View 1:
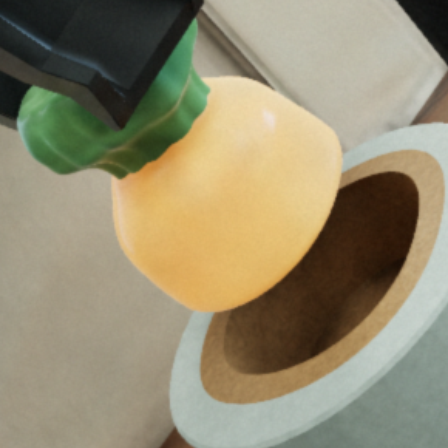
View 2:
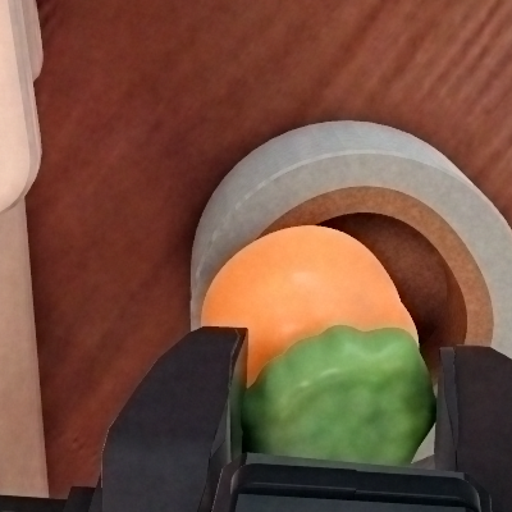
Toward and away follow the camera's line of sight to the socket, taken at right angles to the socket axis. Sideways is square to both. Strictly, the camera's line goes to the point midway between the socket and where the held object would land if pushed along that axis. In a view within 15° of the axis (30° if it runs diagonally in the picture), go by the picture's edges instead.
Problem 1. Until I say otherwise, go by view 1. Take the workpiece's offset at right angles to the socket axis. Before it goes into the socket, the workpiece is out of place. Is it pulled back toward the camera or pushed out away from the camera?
Pushed out

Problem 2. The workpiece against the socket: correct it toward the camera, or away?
toward the camera

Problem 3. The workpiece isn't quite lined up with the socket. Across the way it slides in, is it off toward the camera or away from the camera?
away

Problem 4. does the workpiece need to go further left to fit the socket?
no

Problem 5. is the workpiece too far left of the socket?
yes

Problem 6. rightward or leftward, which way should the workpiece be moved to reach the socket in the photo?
rightward

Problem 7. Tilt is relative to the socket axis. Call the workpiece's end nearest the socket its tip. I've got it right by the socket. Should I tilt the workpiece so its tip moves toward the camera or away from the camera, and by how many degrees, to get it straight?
Tip toward the camera, 6°

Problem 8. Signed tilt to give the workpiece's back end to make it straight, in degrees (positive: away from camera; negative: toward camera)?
+6°

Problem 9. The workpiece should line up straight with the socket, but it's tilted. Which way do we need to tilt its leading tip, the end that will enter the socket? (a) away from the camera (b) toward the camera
b

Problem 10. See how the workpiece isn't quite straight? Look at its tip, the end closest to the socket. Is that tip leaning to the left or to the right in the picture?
Right

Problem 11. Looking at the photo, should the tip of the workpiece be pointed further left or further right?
It should be pointed further left.
